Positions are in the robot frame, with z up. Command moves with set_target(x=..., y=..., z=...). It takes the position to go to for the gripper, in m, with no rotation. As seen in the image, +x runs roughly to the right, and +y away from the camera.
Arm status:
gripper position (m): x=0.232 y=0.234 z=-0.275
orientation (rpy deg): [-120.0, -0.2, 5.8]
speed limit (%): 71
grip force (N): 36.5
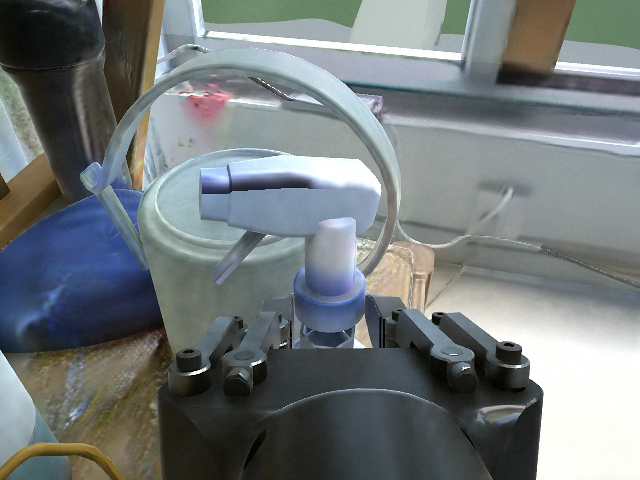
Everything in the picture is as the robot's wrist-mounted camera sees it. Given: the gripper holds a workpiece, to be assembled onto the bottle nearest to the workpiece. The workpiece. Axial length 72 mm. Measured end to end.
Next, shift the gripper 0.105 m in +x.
set_target(x=0.337, y=0.234, z=-0.275)

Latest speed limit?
71%

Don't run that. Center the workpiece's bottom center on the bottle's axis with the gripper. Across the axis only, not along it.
set_target(x=0.232, y=0.230, z=-0.275)
